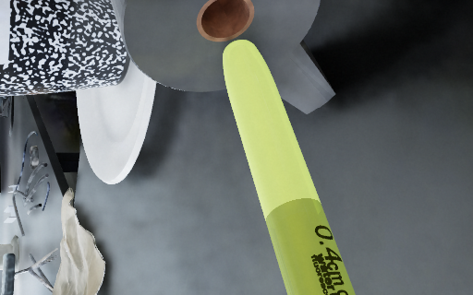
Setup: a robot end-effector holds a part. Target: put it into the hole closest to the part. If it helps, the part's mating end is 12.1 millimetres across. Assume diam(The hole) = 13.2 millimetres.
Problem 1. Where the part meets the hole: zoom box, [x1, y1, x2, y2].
[150, 0, 370, 220]
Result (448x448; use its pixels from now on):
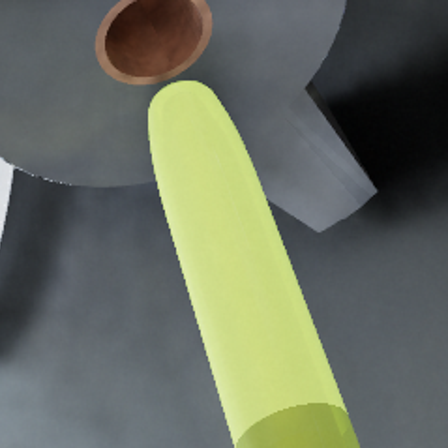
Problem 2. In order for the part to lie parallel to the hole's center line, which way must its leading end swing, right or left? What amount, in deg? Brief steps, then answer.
Leading end at (180, 102)
30 mm back along its center line: (240, 280)
If it were straight, that would be at (260, 272)
The difference has a component of 21.9 px left
At about 8.65 px/mm, that's 21.9 / 8.65 = 2.5 mm
Its rear end leans asin(2.5 / 30) = 5° that way, so its leading end points right
Final answer: 5° left
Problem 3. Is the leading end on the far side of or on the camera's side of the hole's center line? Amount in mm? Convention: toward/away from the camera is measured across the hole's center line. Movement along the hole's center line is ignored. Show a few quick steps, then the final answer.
Leading end at (180, 102), hole at (154, 36)
Gap along the axis ≈ 4.7 mm
Pushed straight in, it lands at (169, 79)
Its miss has a component of 45.3 px away from the camera
Scale that way ≈ 5.69 px/mm
Offset = 45.3 / 5.69 = 8.0 mm
Final answer: 8.0 mm to the far side
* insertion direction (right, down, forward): [-0.31, -0.75, 0.58]
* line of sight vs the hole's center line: 42°
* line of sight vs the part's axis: 46°
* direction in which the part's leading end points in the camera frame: [-0.23, -0.79, 0.57]
